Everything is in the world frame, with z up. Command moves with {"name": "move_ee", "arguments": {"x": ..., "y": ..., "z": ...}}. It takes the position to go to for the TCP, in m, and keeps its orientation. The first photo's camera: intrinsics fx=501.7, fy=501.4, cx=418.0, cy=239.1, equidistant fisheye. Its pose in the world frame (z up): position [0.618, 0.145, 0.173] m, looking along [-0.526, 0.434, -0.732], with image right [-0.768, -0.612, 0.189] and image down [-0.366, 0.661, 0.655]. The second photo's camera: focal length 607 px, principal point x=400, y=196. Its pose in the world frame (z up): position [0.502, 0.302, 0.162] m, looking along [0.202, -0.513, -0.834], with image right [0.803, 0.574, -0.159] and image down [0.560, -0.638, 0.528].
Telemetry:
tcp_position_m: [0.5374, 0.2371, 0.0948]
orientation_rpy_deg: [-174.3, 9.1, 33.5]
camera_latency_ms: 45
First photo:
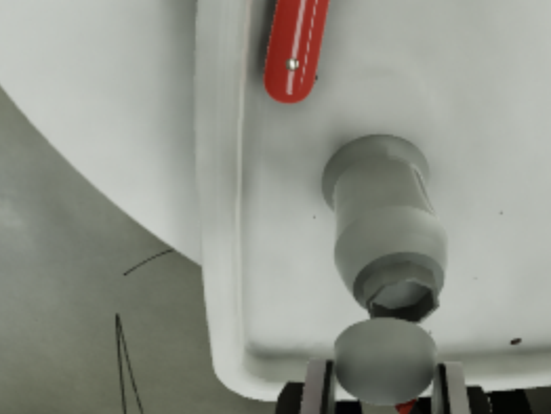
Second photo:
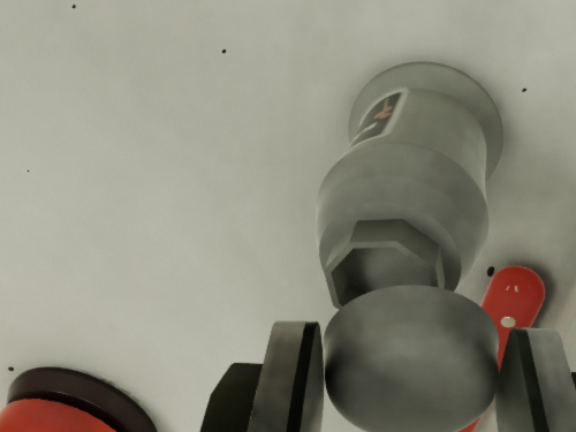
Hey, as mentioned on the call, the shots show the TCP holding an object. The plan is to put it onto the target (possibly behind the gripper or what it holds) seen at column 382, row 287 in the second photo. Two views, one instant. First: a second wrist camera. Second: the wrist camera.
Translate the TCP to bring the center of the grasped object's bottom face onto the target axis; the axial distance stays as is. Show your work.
Now at [0.5374, 0.2371, 0.0948]
Move by [-0.0056, -0.0061, 0.0000]
x: 0.5374 - 0.0056 = 0.5318
y: 0.2371 - 0.0061 = 0.2310
z: 0.0948 + 0.0000 = 0.0948
Answer: {"name": "move_ee", "arguments": {"x": 0.5318, "y": 0.2310, "z": 0.0948}}
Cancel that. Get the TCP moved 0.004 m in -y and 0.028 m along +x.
{"name": "move_ee", "arguments": {"x": 0.5654, "y": 0.2331, "z": 0.0948}}
